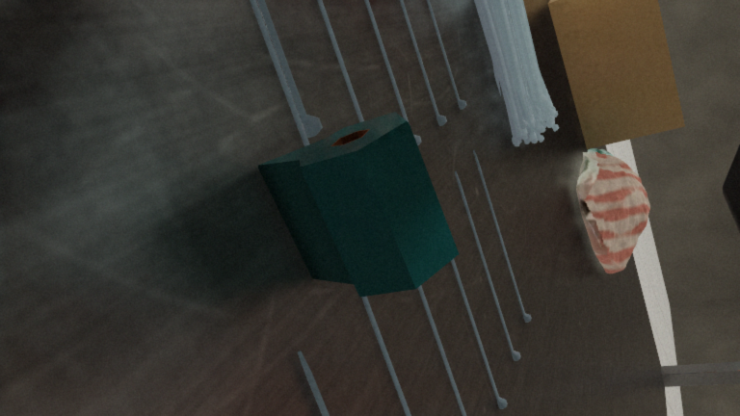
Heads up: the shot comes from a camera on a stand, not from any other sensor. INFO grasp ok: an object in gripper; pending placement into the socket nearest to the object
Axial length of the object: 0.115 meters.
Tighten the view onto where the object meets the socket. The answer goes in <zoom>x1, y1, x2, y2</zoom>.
<zoom>240, 20, 440, 220</zoom>
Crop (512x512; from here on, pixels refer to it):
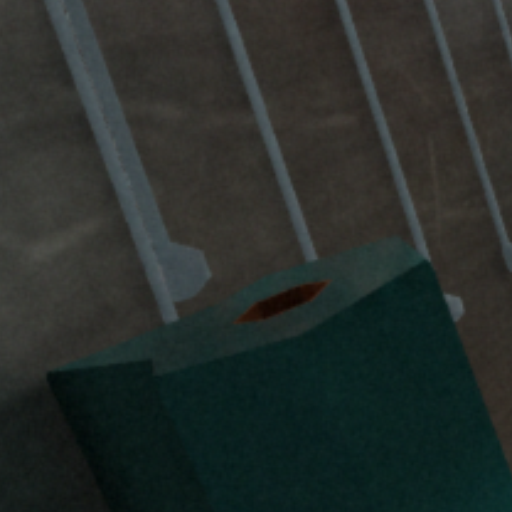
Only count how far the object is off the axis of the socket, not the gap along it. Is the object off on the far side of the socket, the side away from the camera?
Yes
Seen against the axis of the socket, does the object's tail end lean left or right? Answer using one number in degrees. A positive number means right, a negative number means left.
4
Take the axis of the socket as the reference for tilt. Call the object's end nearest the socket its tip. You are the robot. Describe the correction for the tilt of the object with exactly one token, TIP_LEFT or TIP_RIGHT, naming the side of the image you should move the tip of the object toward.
TIP_RIGHT
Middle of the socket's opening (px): (282, 302)
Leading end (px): (193, 295)
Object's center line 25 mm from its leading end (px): (101, 44)
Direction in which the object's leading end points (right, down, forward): [0.31, 0.88, 0.36]
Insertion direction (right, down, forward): [0.37, 0.87, 0.33]
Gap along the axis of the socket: 4 mm
